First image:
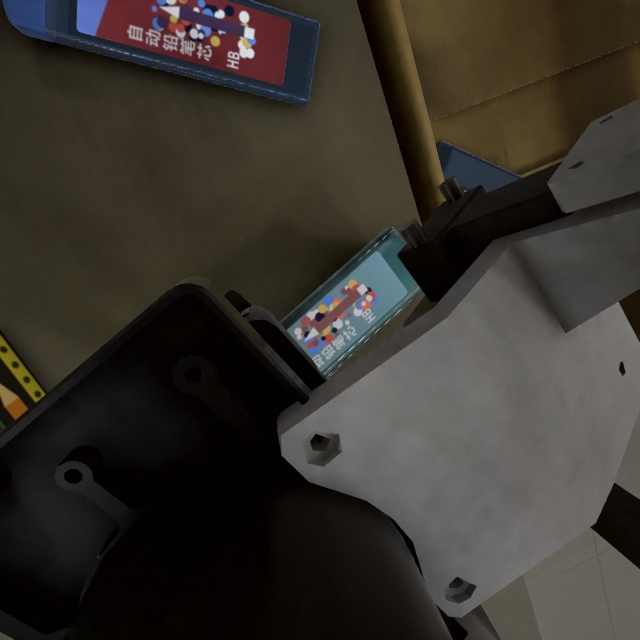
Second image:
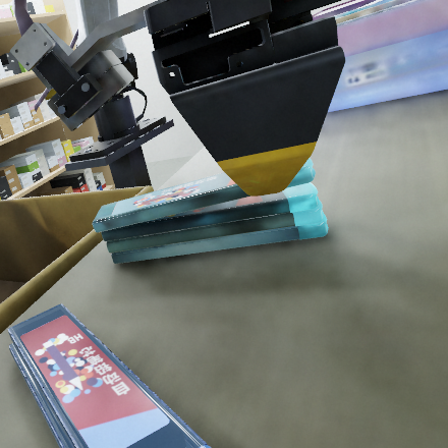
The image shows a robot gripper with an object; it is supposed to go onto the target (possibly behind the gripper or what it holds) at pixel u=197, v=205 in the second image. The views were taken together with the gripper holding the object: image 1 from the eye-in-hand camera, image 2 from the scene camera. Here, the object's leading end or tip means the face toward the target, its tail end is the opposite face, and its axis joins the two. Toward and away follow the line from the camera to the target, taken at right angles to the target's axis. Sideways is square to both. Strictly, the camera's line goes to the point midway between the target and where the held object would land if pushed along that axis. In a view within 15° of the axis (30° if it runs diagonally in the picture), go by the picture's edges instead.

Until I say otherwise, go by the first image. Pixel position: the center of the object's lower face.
[312, 336]

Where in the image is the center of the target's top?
[320, 346]

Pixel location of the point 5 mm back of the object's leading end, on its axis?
[315, 338]

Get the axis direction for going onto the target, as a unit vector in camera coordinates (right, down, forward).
[-0.19, -0.22, 0.96]

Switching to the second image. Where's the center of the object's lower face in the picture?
[193, 201]

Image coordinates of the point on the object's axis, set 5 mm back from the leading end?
[190, 193]

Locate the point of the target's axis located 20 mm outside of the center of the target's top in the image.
[189, 174]

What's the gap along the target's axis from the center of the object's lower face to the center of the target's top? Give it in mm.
5.7 mm

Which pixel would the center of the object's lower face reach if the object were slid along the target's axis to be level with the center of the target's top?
[195, 210]

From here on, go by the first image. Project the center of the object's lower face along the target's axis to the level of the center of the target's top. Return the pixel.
[310, 333]

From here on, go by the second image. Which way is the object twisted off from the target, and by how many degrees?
Clockwise, 2°

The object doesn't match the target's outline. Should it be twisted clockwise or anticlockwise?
anticlockwise

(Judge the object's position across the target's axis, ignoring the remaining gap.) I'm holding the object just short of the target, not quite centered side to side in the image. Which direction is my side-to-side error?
Leftward.

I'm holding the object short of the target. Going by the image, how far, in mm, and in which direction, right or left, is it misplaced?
1.4 mm, left

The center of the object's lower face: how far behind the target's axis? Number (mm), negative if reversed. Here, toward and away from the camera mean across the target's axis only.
-8.3

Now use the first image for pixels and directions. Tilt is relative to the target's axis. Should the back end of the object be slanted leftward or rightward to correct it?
It should be slanted leftward.

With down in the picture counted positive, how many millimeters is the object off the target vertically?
-7.0 mm
